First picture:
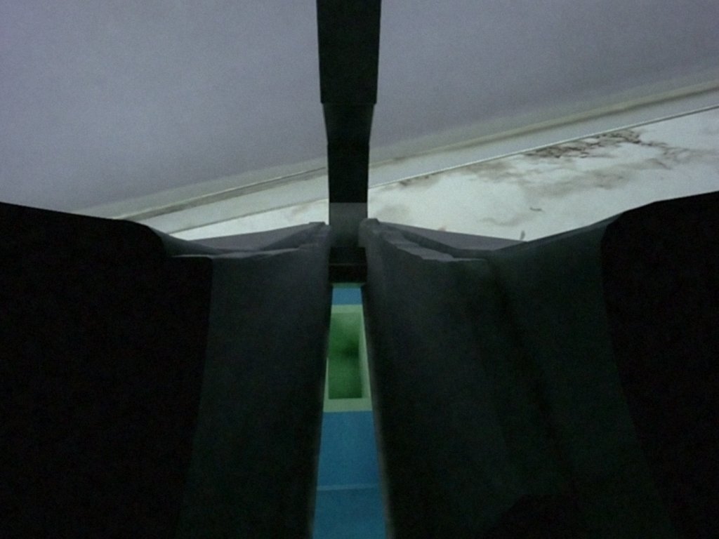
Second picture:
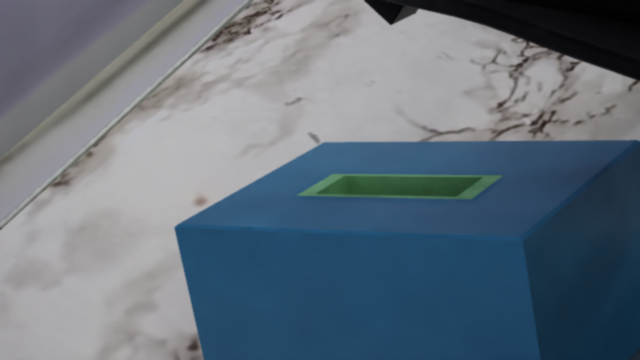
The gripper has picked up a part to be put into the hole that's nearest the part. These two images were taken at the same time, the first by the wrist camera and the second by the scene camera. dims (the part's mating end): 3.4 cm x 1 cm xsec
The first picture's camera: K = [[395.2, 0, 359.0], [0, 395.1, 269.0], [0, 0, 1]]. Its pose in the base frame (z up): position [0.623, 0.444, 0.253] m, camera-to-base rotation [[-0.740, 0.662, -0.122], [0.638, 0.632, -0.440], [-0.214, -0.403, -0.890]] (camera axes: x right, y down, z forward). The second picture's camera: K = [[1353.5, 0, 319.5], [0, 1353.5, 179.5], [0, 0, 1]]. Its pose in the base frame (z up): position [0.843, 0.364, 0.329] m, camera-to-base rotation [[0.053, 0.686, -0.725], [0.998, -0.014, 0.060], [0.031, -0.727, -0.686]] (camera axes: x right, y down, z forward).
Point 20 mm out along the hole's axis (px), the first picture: (347, 310)
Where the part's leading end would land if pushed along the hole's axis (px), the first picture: (345, 373)
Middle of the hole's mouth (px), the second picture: (397, 185)
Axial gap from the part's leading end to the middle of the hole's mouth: 37.3 mm

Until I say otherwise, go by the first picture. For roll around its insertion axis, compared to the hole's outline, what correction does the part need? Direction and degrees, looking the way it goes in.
Counterclockwise 2°
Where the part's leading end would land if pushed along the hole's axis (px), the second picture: (431, 186)
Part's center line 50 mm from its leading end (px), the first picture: (348, 86)
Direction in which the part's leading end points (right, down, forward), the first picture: [-0.02, 0.77, 0.64]
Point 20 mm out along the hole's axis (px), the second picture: (382, 98)
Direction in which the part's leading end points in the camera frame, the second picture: [0.19, 0.94, 0.29]

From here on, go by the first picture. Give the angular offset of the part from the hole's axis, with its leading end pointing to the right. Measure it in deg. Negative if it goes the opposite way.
1
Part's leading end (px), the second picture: (403, 19)
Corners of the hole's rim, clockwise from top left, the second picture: (314, 193), (344, 175), (483, 177), (456, 196)
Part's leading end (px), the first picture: (348, 287)

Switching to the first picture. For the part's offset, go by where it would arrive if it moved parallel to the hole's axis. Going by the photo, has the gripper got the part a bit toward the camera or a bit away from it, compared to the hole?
A bit toward the camera, 8.8 mm.
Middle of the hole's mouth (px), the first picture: (346, 351)
